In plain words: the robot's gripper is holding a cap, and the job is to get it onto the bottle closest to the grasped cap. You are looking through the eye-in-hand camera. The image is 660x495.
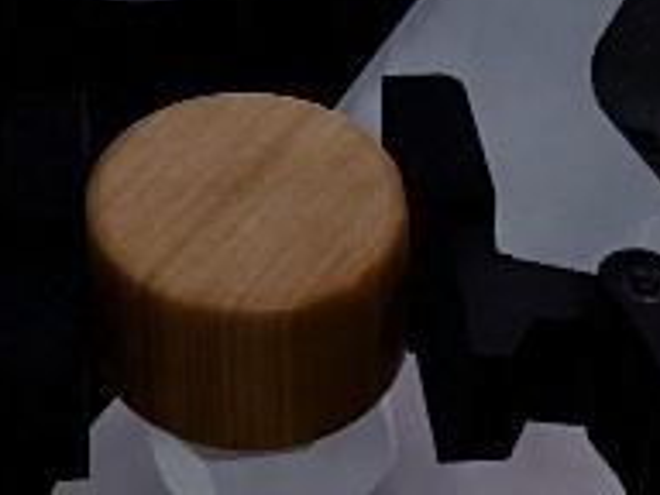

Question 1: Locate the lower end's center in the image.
(248, 327)
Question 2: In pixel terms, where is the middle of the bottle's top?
(252, 348)
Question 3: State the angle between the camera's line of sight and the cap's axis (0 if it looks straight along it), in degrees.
45°
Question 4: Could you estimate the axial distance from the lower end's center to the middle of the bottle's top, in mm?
3 mm
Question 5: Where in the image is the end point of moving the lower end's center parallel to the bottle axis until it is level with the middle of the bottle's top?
(255, 349)
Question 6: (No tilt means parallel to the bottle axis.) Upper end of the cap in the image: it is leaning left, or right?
right
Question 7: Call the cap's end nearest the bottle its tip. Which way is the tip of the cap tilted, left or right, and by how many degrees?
Left, 12 degrees
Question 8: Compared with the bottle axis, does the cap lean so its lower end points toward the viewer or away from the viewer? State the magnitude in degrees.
Toward, 6°
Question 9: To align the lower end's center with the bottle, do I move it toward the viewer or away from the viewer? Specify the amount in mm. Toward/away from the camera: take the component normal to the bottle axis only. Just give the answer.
0 mm
